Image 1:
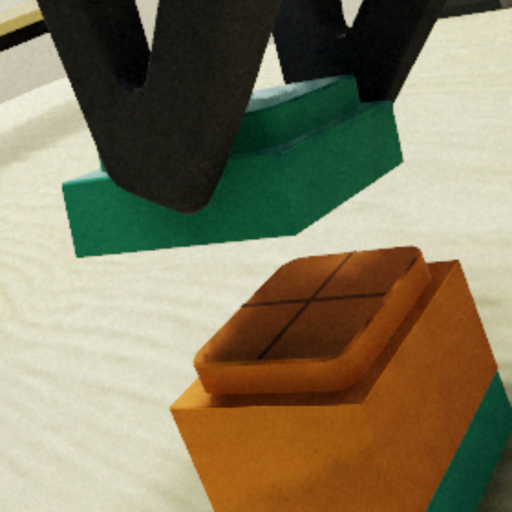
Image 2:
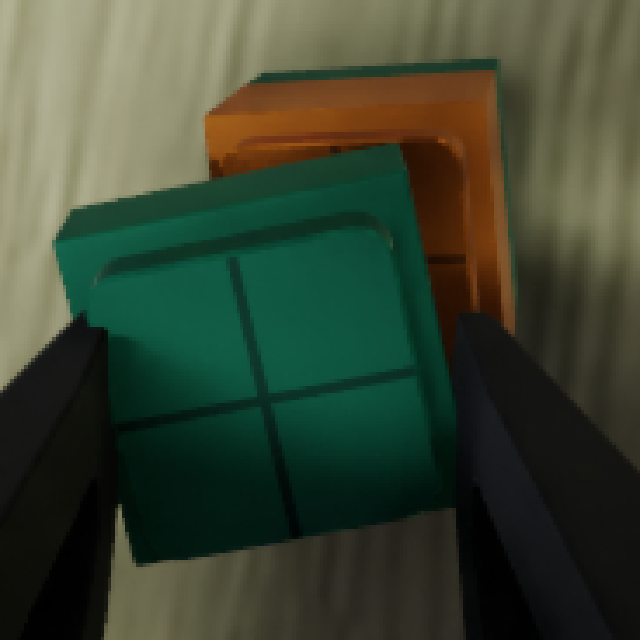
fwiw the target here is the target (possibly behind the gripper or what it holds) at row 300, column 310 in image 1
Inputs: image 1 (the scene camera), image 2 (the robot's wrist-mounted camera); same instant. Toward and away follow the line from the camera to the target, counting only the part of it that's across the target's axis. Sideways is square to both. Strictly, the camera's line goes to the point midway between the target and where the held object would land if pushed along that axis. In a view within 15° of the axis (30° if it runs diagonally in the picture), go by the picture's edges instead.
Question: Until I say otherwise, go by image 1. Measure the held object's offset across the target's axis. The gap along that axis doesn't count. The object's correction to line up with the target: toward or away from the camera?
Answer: Away
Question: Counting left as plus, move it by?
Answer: -2 mm
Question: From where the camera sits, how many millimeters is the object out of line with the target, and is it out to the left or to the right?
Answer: 2 mm, to the left
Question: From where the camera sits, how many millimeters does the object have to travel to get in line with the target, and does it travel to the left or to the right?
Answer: 2 mm, to the right
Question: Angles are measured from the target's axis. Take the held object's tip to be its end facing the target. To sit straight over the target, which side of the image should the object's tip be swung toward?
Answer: Right
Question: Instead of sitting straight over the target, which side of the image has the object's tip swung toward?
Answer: Left
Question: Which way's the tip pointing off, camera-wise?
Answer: Toward the camera.
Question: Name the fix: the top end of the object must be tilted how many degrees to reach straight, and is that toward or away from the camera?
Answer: 7 degrees toward the camera
